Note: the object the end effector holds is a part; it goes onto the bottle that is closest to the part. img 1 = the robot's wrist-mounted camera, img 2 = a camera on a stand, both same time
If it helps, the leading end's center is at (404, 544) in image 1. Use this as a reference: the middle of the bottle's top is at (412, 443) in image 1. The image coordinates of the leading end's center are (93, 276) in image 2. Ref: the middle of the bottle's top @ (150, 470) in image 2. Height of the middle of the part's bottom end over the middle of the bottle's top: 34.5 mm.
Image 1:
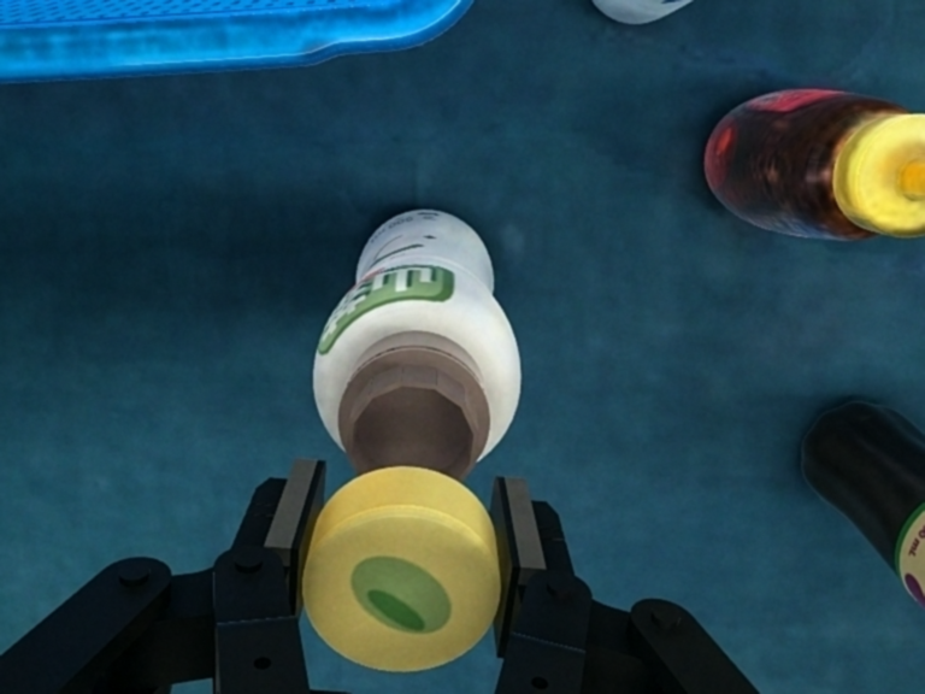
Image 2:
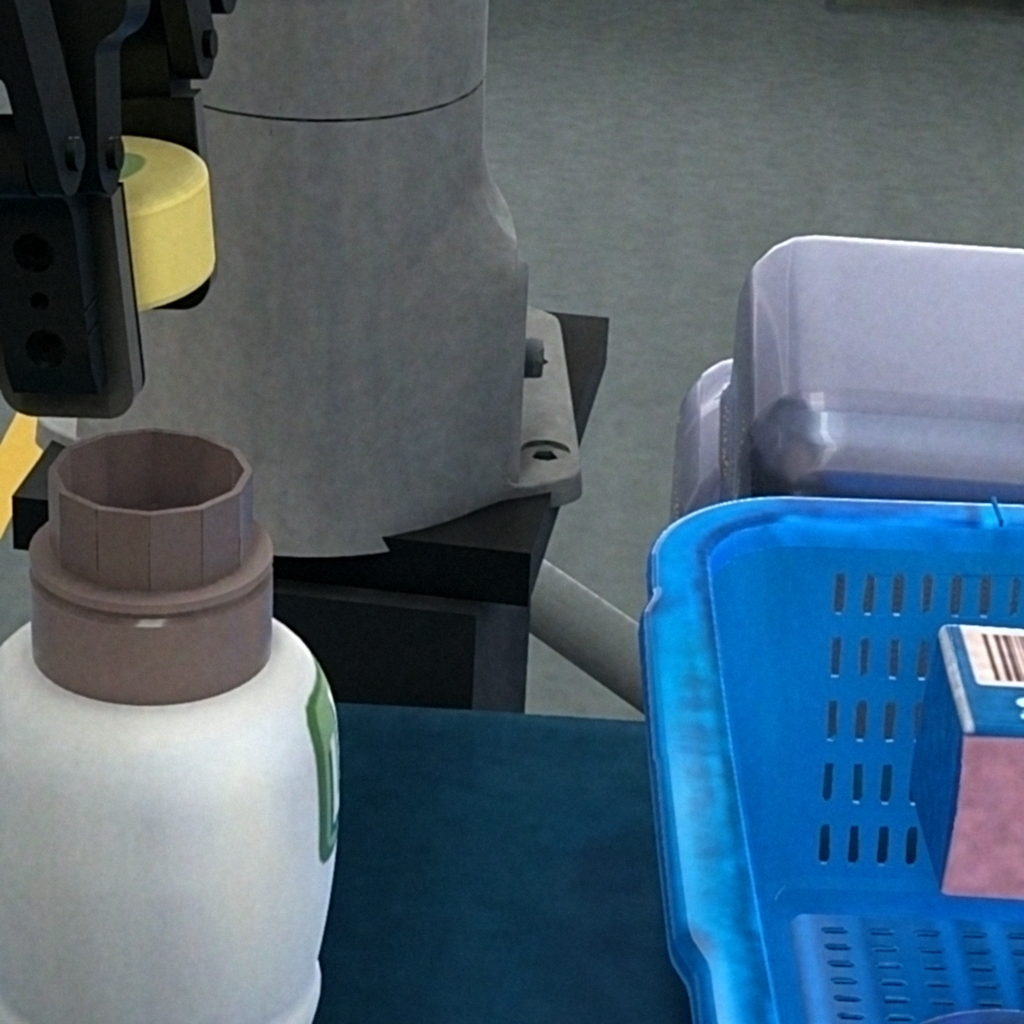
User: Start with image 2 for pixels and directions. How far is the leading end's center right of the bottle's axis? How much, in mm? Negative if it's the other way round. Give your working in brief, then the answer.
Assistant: Leading end at (93, 276), bottle at (150, 470)
Gap along the axis ≈ 34.5 mm
Pushed straight on, it lands at (97, 464)
Its miss has a component of 53.3 px left
Scale that way ≈ 5.93 px/mm
Offset = 53.3 / 5.93 = 9.0 mm
So: -9.0
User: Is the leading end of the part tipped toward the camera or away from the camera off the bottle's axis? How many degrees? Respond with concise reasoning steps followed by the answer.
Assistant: If it were straight, the part would be seen about 68° from end-on
It's seen about 69° from end-on
Its tail end leans 69 - 68 = 1° away from the camera, so its leading end points toward the camera
So: 1 degree toward
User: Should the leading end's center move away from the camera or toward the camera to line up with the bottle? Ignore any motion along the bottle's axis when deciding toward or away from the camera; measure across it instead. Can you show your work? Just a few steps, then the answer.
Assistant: Image 2: leading end at (93, 276), bottle at (150, 470)
Image 1: leading end at (404, 544), bottle at (412, 443)
Let g be the gap along the axis, d the offset away from image 2's camera, and s the offset to the right in image 2
s ≈ -9.0 mm
In image 2 it looks 32.1 mm out along the axis: 0.9 g + 0.43 d = 32.1
In image 1 it looks 0.1 mm across the axis (right is positive): -0.97 d - 0.26 s = 0.1
Solving: g = 34.6 mm, d = 2.3 mm
So: Toward
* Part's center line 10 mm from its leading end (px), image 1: (403, 571)
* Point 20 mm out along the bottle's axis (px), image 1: (409, 477)
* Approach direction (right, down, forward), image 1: [-0.03, -0.28, 0.96]
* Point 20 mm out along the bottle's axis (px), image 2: (149, 361)
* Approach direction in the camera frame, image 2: [-0.05, 0.90, 0.44]
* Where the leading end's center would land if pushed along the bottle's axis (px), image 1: (410, 476)
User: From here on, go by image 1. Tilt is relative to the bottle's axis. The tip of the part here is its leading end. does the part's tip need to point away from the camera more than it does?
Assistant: yes
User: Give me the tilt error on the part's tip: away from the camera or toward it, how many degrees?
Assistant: Toward the camera, 4°
